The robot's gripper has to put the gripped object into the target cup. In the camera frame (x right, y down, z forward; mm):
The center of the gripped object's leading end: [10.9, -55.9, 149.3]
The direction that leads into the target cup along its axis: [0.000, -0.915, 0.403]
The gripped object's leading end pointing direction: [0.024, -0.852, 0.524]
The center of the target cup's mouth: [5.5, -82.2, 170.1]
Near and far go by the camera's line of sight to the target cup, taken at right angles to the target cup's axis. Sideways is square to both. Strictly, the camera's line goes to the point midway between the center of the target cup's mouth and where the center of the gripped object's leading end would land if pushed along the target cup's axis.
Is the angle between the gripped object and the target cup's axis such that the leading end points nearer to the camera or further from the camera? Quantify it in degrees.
further, 8°

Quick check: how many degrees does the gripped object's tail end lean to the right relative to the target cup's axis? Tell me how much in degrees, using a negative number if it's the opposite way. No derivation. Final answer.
-1

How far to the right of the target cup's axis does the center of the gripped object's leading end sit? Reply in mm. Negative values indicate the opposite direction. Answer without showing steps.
6.0

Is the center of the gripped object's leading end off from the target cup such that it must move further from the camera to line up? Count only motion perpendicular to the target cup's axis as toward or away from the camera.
yes
